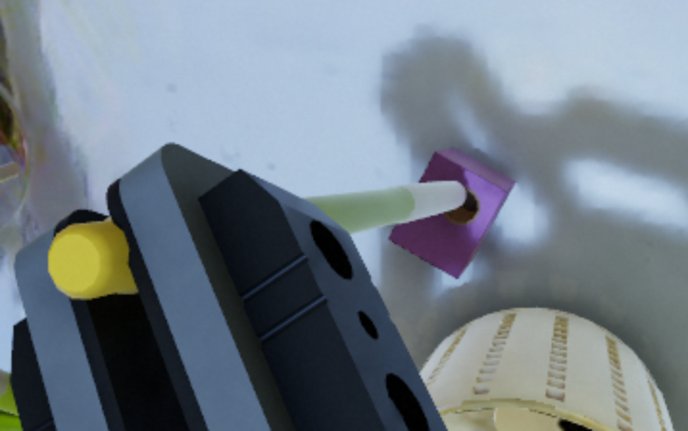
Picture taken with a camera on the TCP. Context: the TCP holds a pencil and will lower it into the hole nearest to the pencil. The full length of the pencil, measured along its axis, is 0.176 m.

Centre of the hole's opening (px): (461, 206)
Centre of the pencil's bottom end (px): (453, 194)
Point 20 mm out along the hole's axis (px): (451, 213)
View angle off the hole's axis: 9 deg
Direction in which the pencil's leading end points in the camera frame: [0.27, -0.02, 0.96]

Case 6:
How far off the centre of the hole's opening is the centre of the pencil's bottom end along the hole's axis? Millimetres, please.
Unclear when looking along the axis: probably 2 to 29 mm. A look from the side would help.
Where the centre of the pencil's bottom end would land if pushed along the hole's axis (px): (457, 192)
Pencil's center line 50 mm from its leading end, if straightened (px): (421, 214)

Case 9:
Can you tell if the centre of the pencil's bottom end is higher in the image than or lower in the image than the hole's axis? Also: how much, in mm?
Higher, 3.9 mm

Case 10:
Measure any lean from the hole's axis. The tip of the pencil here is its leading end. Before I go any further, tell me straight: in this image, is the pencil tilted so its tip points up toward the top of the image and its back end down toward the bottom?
No

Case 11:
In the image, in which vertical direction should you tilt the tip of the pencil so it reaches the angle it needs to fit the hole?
Up

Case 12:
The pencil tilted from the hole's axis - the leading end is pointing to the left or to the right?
Right

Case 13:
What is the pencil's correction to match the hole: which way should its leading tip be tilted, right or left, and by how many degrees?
Left, 3 degrees
